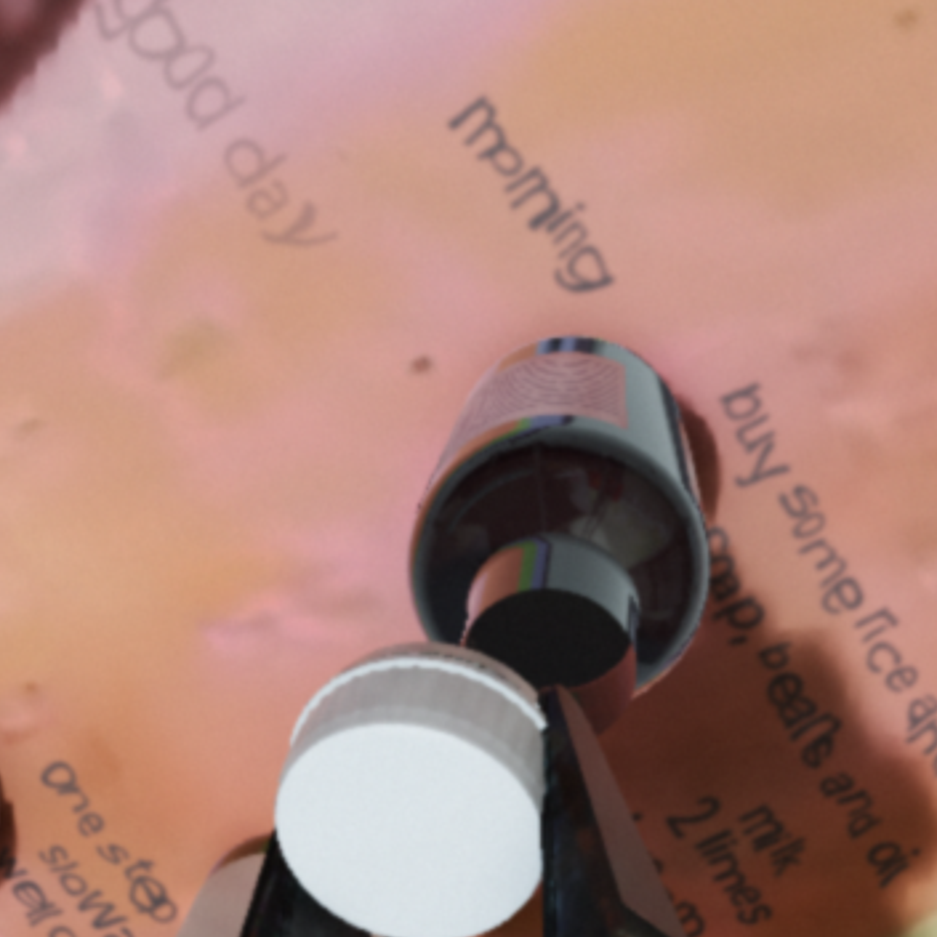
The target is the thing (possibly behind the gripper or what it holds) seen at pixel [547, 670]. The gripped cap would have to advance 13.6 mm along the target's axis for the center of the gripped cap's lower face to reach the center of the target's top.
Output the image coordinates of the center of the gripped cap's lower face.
[436, 752]
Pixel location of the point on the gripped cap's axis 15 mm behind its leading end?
[410, 832]
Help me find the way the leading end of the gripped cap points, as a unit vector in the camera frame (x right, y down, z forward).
[0.10, -0.21, 0.97]
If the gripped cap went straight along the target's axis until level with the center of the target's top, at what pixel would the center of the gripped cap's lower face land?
[450, 696]
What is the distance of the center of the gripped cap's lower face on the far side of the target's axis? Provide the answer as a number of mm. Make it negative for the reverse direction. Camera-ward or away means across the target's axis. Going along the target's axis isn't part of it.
5.5
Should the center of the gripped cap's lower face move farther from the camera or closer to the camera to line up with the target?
Closer
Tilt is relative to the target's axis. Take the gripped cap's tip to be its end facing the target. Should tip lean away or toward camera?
away
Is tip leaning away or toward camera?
toward
